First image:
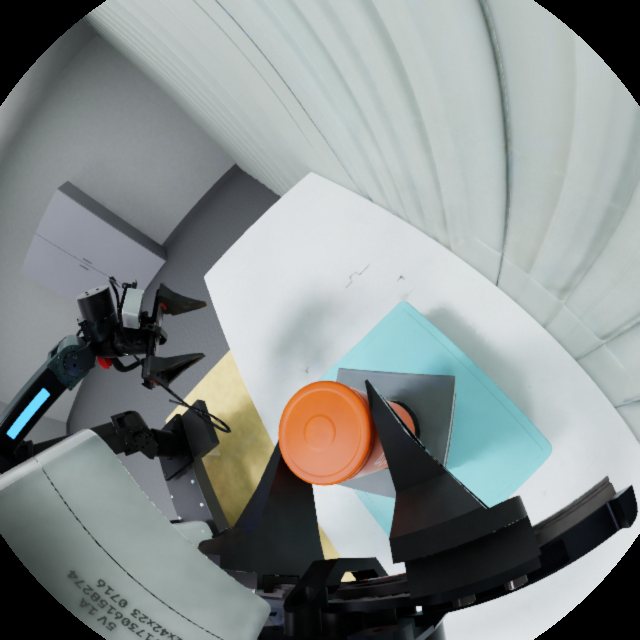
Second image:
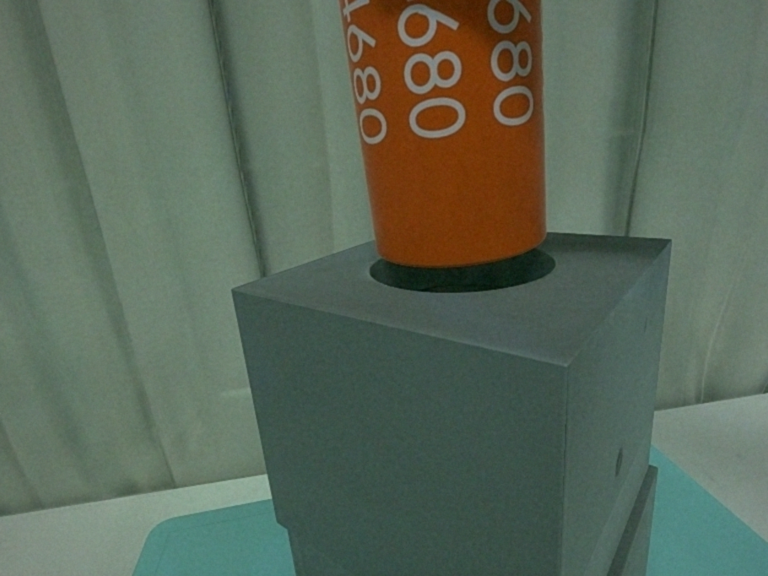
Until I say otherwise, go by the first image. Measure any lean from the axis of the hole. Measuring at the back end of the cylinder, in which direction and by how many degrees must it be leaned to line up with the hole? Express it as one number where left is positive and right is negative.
-4°

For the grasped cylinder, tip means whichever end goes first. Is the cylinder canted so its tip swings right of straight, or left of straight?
Right
